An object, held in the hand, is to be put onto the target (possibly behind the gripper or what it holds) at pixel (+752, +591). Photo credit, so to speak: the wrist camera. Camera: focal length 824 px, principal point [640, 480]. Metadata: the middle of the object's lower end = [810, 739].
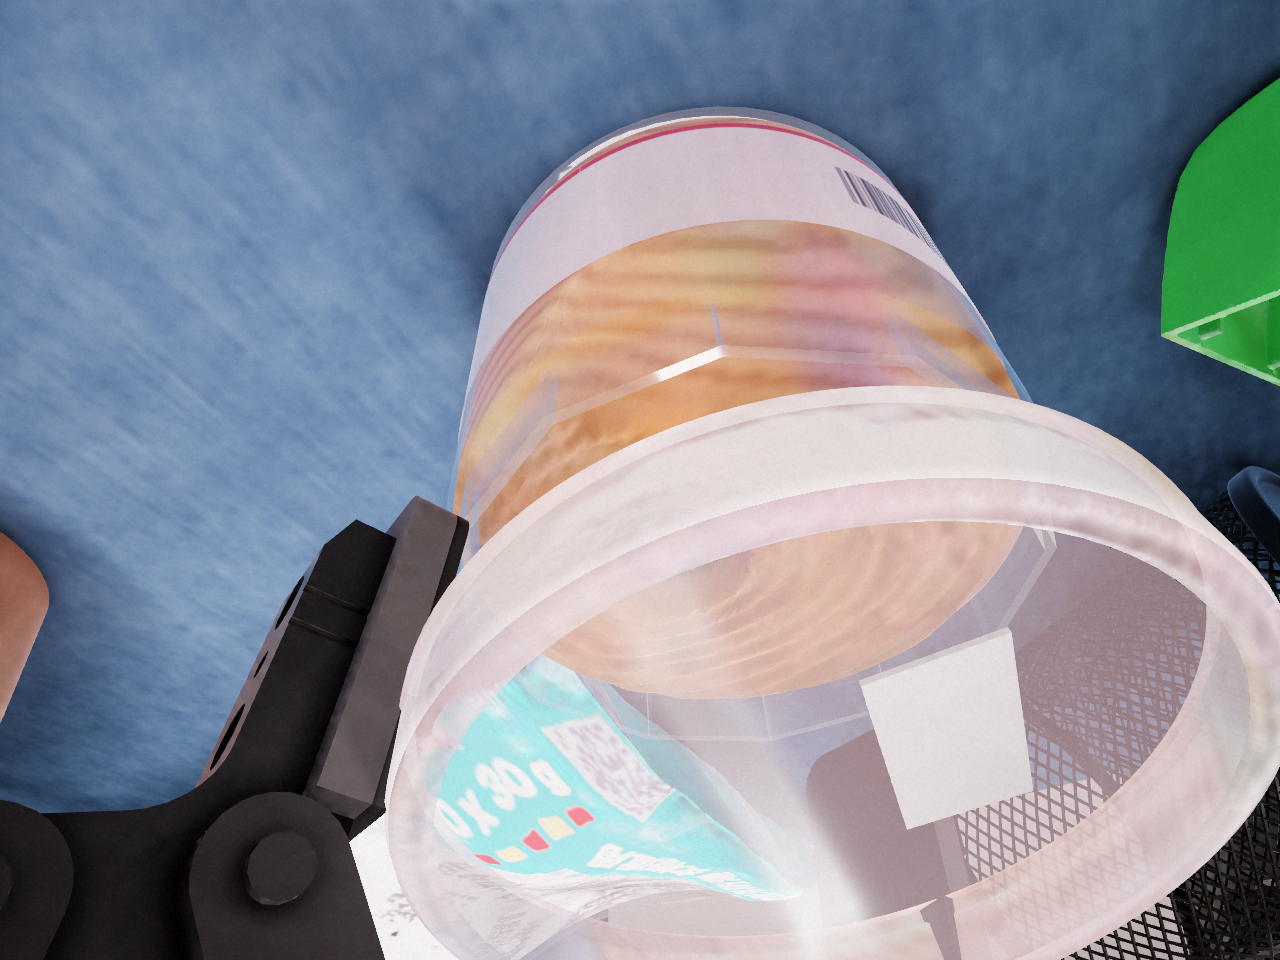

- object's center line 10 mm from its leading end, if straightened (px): [829, 832]
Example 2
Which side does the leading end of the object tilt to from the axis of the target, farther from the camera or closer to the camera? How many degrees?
farther, 7 degrees
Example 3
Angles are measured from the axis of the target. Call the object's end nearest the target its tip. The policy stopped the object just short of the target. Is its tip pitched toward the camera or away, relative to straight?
Its tip is pitched away from the camera.
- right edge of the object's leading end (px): [1216, 653]
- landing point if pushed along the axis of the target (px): [773, 566]
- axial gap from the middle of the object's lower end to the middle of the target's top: 24.5 mm
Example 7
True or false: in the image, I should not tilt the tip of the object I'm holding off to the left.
True
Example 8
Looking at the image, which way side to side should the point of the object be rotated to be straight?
Right
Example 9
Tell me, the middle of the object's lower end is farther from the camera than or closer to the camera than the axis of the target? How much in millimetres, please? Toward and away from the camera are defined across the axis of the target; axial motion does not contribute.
closer, 4.1 mm
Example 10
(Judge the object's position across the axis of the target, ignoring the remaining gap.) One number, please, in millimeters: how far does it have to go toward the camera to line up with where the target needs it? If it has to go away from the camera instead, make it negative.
-4.1 mm
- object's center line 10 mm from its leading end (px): [835, 824]
